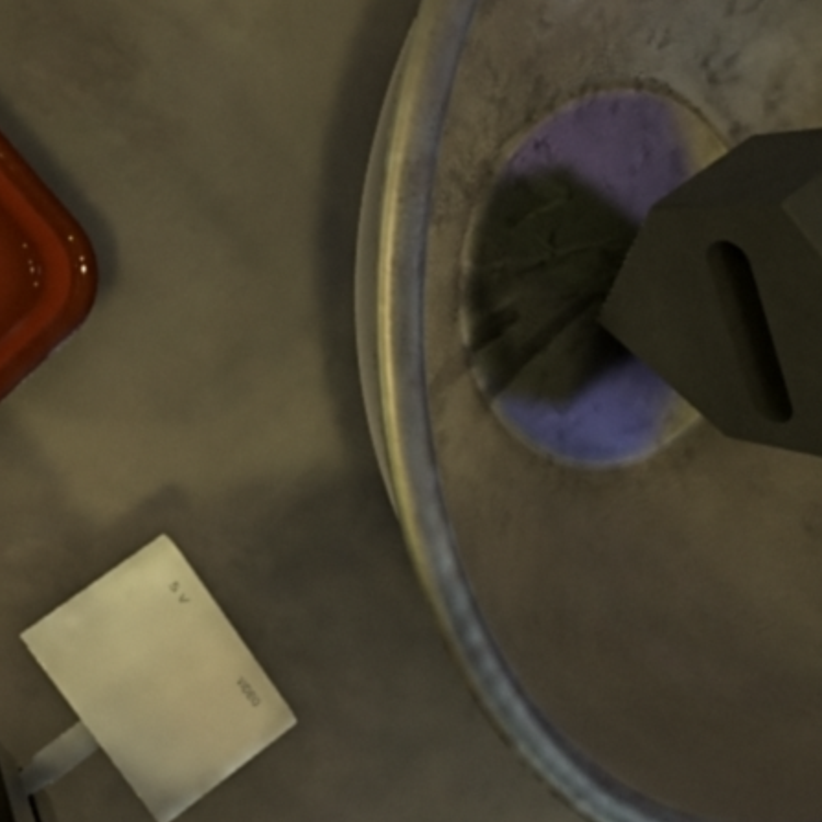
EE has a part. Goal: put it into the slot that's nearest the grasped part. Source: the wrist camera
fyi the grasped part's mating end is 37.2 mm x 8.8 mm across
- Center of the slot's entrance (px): (750, 335)
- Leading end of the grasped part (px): (231, 629)
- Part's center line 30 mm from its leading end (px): (72, 746)
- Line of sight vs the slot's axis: 52.9°
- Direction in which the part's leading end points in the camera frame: [0.79, -0.58, 0.22]
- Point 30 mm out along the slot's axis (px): (632, 425)

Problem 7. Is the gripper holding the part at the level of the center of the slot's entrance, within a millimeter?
No
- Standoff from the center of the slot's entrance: 108.2 mm
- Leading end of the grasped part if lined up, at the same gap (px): (278, 694)
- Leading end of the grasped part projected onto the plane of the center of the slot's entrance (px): (708, 278)

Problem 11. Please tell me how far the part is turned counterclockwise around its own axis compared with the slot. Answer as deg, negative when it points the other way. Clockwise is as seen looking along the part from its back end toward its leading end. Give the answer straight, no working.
15.8

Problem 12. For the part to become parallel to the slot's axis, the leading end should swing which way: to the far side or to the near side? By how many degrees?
Far side, 0.8°
